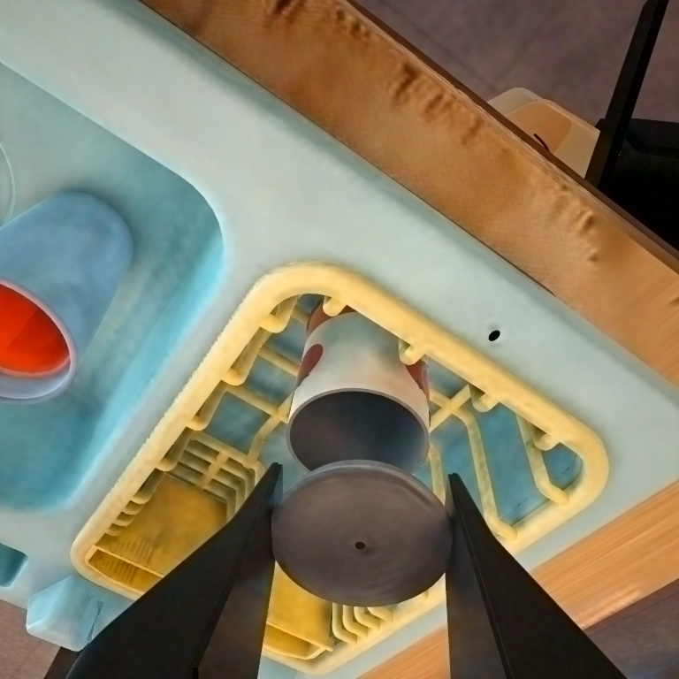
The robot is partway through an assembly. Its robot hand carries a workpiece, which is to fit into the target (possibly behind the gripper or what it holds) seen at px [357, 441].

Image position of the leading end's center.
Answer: (361, 523)

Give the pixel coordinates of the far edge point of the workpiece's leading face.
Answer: (357, 579)

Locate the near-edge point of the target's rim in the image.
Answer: (360, 389)

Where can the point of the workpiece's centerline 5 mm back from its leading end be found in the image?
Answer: (361, 537)

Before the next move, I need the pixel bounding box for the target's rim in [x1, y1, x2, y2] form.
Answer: [289, 389, 425, 486]

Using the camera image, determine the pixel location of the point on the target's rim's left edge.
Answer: (289, 435)

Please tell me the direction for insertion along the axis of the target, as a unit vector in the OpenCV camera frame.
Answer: [0.08, -0.59, 0.80]

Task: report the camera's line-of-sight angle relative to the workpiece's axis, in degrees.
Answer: 43.7°

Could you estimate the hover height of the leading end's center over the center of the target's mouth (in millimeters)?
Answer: 35.4 mm

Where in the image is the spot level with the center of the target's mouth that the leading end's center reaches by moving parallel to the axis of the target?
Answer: (368, 426)

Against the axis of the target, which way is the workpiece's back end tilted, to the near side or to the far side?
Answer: near side

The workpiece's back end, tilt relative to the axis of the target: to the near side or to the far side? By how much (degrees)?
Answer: near side, 8.9°

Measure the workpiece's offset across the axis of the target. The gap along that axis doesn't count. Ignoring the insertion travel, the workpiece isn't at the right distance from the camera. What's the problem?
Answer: It's too close to the camera.

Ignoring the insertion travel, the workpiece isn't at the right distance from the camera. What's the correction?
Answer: Move it farther from the camera.

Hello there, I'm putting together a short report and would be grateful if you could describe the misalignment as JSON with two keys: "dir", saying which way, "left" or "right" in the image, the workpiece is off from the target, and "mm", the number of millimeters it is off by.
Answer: {"dir": "right", "mm": 3.0}
